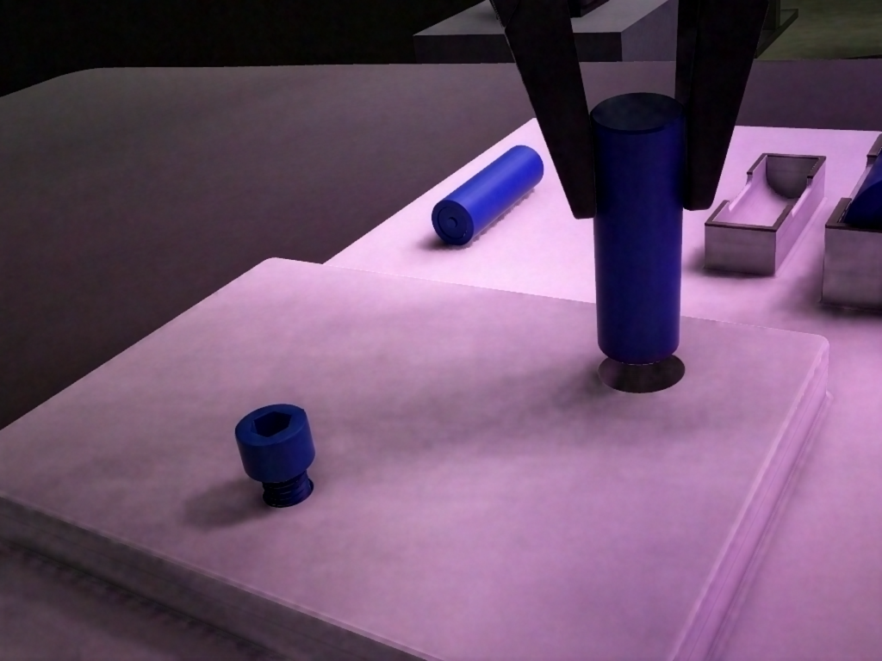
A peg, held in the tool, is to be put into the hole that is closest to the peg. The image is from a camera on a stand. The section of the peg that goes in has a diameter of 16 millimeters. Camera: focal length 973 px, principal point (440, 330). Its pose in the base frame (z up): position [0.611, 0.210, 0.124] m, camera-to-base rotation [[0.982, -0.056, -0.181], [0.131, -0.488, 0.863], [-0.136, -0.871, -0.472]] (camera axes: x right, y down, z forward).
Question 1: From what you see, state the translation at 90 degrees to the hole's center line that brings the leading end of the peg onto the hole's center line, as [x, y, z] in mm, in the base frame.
[0.2, -2.4, 0.0]
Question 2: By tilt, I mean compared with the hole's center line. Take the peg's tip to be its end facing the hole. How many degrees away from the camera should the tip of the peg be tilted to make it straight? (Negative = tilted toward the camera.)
-8°
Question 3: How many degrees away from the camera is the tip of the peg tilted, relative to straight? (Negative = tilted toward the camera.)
8°
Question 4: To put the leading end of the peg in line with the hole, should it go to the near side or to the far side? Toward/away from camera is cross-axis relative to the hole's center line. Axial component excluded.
near side
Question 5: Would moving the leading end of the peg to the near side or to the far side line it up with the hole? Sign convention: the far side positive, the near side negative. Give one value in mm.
-2.4
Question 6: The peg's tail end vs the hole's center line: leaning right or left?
right
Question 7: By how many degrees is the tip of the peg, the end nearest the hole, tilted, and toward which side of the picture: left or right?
2° to the left
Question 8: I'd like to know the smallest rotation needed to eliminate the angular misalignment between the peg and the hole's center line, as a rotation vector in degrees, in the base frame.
[-8, -1, 0]
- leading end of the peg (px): (638, 341)
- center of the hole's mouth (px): (640, 369)
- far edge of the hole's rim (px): (639, 348)
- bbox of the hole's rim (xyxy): [598, 348, 684, 392]
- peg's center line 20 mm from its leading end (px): (637, 256)
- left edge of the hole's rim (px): (598, 371)
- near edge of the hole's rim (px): (642, 392)
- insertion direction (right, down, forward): [0.14, 0.87, 0.47]
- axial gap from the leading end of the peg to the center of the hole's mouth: 5.1 mm
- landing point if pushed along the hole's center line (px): (639, 363)
